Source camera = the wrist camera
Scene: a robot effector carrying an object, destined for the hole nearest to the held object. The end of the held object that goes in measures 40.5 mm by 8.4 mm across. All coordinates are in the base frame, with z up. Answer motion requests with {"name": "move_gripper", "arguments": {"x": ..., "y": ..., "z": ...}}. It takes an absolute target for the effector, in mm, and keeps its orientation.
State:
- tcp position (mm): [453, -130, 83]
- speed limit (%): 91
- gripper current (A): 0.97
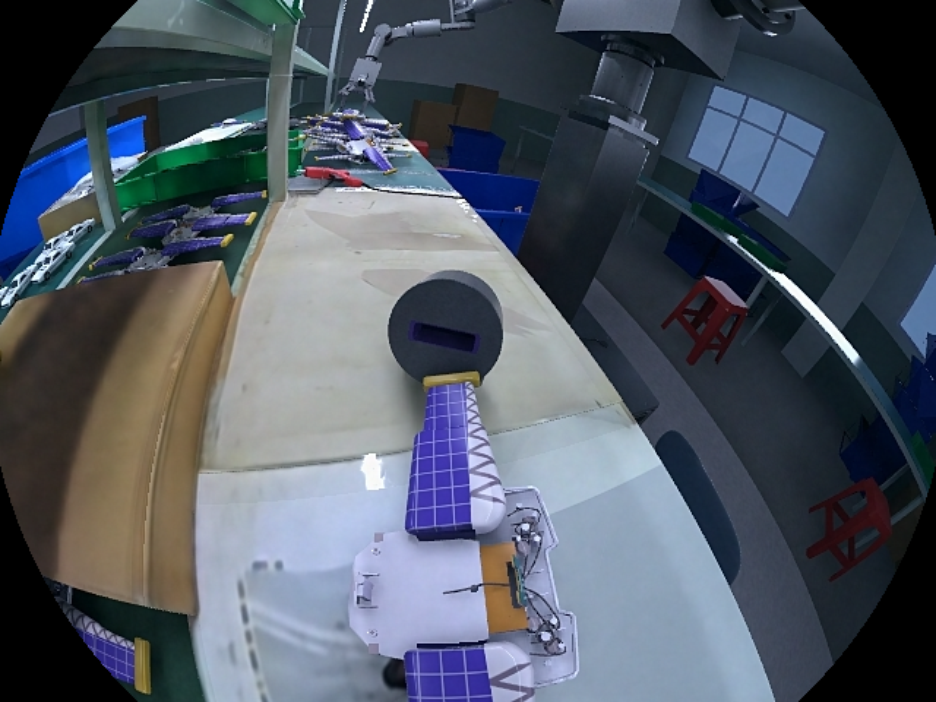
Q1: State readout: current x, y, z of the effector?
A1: [453, -130, 83]

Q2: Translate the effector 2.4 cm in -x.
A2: {"name": "move_gripper", "arguments": {"x": 429, "y": -130, "z": 83}}
